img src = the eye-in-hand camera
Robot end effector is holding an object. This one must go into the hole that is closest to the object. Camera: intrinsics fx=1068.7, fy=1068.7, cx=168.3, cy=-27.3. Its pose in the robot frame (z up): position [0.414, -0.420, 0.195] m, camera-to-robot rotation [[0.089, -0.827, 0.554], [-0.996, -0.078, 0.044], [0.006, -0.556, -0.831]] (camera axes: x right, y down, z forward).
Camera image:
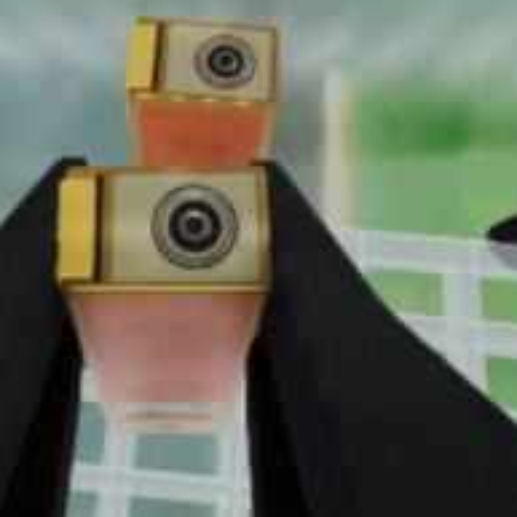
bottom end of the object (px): (168, 393)
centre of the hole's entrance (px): (179, 427)
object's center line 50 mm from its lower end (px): (167, 314)
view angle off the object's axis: 9°
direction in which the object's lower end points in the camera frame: [0.00, 0.51, 0.86]
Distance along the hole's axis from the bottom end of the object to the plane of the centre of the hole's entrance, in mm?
Can't tell exactly from nearly end-on: about 4 to 23 mm. A side view would help.
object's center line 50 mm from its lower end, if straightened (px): (171, 290)
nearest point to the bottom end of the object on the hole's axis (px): (180, 411)
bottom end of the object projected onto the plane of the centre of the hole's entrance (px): (168, 411)
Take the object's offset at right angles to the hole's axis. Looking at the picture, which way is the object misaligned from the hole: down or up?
Up
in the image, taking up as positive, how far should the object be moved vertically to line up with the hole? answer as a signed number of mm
-2.4 mm
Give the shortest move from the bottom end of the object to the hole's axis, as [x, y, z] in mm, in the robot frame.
[-2.3, -1.9, 0.0]
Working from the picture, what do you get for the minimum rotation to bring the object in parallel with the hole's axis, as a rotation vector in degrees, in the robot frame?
[0, 3, 0]
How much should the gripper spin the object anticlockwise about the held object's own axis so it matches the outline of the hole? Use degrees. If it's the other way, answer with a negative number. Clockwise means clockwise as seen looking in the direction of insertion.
-6
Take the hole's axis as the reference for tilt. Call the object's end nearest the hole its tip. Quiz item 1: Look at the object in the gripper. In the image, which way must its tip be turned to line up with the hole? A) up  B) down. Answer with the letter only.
B
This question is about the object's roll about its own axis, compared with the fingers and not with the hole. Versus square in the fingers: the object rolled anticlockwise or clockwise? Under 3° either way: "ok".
ok
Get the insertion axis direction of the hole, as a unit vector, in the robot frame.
[0.00, 0.00, -1.00]
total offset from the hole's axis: 3.0 mm
